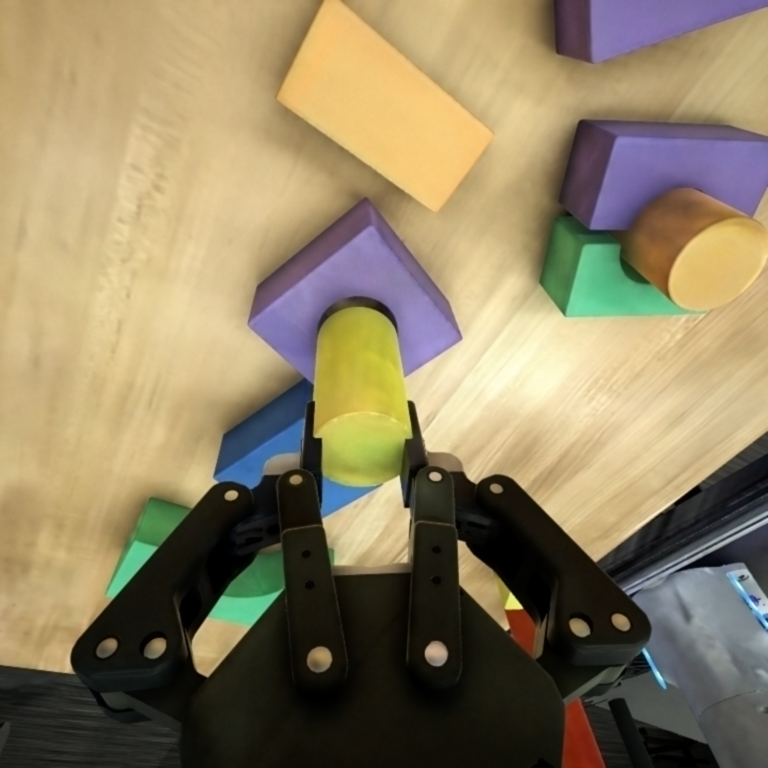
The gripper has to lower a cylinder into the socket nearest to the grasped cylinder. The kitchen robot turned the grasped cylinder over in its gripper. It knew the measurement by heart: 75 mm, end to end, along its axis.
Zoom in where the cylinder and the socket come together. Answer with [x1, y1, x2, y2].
[220, 230, 510, 520]
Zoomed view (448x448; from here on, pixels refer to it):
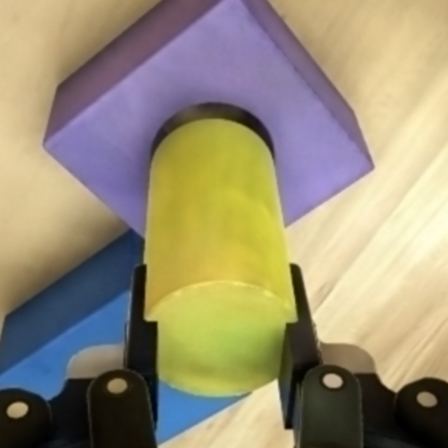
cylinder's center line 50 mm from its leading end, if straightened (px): (219, 275)
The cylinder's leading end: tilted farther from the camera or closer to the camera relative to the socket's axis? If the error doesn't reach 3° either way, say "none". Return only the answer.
none
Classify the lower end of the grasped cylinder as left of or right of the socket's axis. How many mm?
left, 0.4 mm
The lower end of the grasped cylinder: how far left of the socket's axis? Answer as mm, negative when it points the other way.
0.4
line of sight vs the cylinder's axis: 33°
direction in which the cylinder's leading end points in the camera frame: [-0.07, -0.61, 0.79]
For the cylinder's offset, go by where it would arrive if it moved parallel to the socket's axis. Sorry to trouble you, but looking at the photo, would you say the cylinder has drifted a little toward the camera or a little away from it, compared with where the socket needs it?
away
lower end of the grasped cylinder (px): (212, 171)
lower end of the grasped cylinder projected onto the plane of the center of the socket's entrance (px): (211, 163)
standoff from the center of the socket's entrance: 5.0 mm
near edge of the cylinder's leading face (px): (208, 117)
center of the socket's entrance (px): (212, 158)
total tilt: 1°
